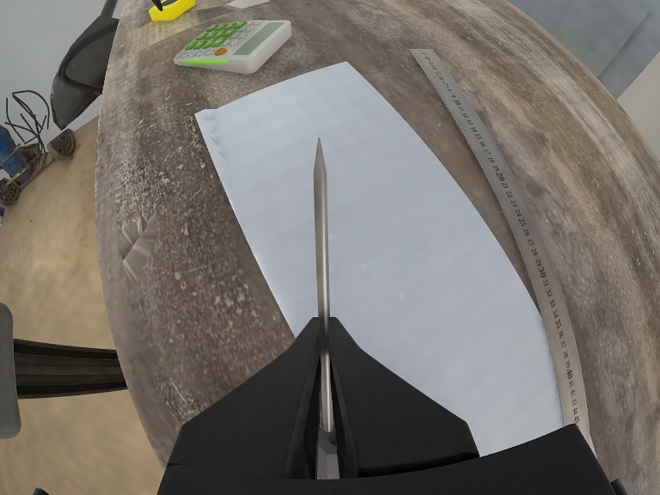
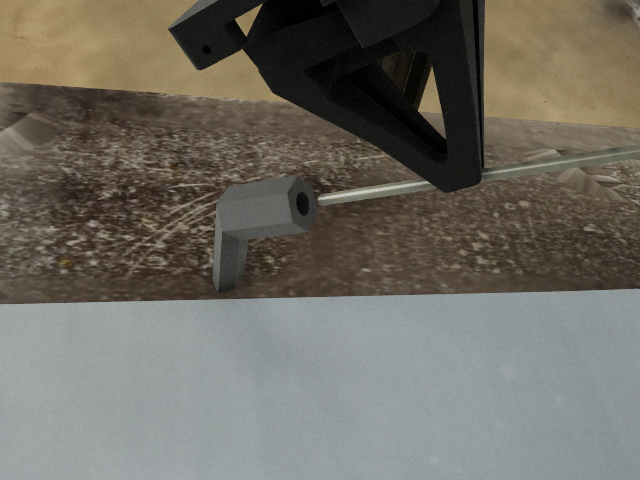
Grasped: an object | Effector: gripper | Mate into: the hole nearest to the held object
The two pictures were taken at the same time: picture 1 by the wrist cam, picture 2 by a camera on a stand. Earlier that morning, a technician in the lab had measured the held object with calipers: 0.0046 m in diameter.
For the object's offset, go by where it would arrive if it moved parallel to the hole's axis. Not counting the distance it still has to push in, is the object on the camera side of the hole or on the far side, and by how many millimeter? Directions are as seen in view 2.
On the far side, 5.5 mm.
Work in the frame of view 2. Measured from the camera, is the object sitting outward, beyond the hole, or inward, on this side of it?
Outward
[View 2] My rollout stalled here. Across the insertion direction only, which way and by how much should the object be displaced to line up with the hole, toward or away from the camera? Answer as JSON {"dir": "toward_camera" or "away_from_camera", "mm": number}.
{"dir": "toward_camera", "mm": 5.5}
